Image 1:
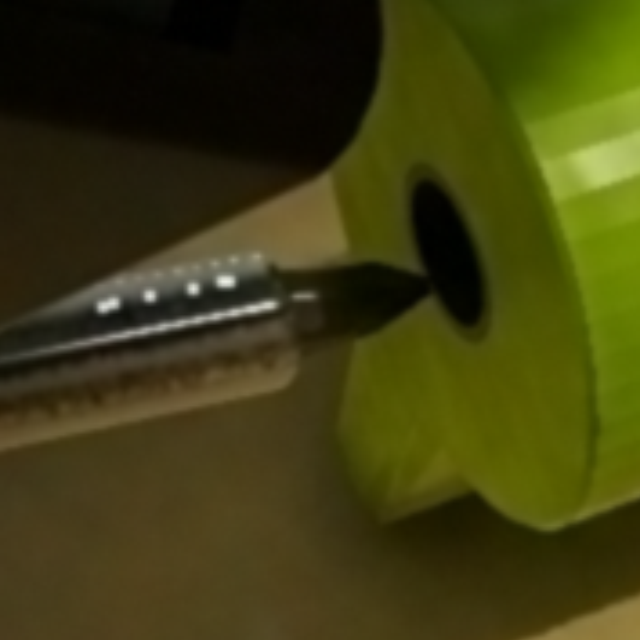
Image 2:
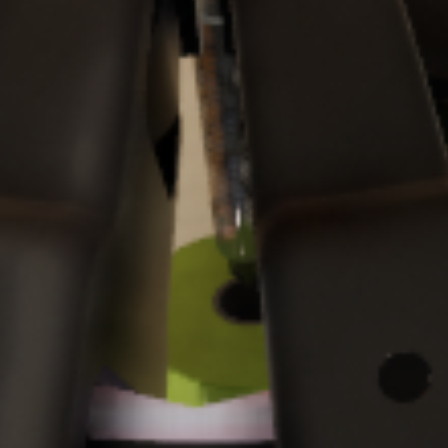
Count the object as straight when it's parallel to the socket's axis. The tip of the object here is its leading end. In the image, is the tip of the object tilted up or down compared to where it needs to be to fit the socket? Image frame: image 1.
down
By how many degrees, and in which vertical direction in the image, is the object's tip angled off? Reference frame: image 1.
6° down
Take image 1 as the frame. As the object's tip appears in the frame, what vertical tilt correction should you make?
Tip tilted up
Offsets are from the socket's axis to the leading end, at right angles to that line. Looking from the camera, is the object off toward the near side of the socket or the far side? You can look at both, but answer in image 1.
Far side
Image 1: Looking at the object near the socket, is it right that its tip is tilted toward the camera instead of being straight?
No
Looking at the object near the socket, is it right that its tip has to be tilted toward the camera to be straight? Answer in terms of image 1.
Yes
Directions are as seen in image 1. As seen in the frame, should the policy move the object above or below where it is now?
Above
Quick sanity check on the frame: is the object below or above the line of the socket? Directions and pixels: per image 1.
Below
